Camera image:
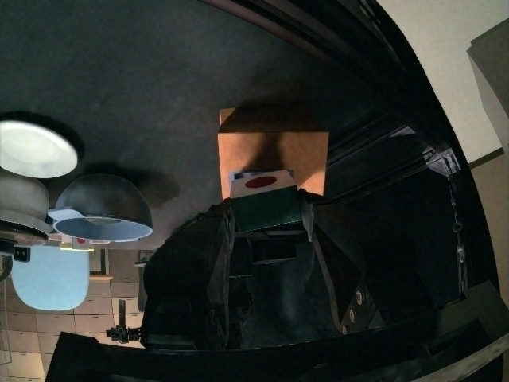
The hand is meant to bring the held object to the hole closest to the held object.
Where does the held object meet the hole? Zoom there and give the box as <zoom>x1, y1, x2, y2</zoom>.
<zoom>210, 140, 310, 240</zoom>
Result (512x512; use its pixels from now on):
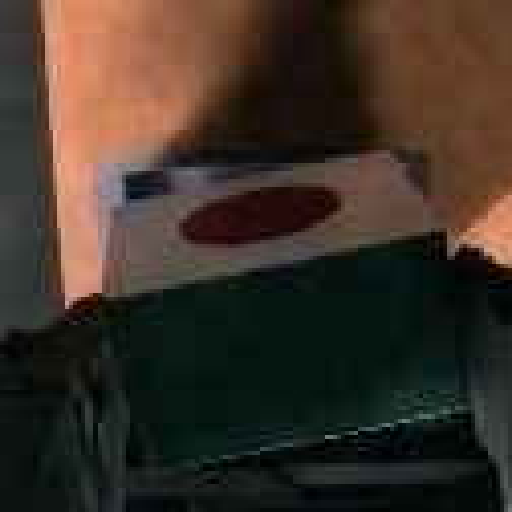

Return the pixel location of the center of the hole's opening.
[263, 242]

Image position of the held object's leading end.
[265, 250]

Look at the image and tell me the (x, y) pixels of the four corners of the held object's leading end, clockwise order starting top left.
[111, 205], [388, 148], [413, 294], [146, 350]

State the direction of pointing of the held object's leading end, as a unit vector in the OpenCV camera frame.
[-0.04, -0.31, 0.95]

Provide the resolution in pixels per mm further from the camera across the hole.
6.9

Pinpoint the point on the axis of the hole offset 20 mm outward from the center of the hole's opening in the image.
[275, 318]

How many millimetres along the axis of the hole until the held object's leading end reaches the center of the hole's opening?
2.6 mm

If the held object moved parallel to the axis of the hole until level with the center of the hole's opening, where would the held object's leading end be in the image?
[264, 241]

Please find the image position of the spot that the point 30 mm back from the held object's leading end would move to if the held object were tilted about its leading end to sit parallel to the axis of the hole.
[284, 376]

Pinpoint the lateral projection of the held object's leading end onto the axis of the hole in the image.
[264, 251]

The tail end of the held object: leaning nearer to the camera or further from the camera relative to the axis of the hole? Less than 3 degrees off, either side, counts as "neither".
nearer

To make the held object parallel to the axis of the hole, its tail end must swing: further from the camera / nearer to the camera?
further

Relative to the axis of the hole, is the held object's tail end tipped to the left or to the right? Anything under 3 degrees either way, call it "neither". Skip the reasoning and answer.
neither

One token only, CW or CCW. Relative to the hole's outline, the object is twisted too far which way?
CCW

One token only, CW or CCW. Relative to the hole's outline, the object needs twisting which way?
CW

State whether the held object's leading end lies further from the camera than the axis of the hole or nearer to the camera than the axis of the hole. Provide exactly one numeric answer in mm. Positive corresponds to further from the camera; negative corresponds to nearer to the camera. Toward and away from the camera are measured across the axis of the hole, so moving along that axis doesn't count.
0.0

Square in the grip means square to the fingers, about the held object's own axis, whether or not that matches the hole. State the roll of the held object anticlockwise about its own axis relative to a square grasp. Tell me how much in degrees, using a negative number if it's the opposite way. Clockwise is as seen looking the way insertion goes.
7
